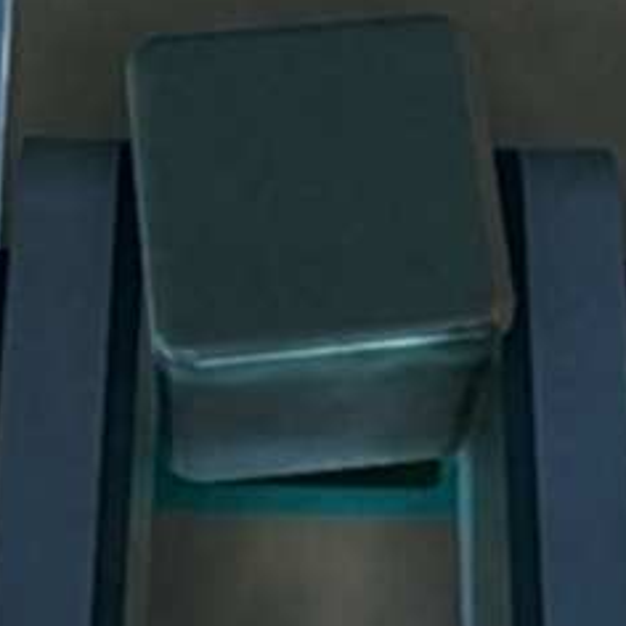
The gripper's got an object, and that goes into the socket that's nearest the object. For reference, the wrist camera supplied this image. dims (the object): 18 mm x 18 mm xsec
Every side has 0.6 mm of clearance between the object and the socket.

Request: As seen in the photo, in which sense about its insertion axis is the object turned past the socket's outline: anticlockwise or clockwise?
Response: anticlockwise
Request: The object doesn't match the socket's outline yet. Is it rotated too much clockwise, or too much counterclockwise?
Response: It's rotated too much counterclockwise.
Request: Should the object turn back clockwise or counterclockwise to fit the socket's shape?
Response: clockwise
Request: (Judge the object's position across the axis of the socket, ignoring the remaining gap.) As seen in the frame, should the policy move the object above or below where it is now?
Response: Above
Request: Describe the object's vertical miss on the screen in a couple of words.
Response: Too far down
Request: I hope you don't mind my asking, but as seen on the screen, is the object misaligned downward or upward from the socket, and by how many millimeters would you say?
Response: Downward, 2.2 mm
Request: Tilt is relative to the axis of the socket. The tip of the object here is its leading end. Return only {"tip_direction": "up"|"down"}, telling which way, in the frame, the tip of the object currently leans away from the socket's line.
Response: {"tip_direction": "down"}
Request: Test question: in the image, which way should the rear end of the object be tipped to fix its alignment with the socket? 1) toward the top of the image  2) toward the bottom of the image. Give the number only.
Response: 2
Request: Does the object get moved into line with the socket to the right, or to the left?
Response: right
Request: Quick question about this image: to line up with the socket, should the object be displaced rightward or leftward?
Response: It should be displaced rightward.
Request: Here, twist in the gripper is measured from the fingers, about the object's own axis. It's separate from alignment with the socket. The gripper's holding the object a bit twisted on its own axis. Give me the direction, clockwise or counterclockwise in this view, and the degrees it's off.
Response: Counterclockwise, 7°
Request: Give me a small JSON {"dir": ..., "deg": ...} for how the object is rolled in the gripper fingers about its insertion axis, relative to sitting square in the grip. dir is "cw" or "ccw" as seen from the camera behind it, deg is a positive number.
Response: {"dir": "ccw", "deg": 7}
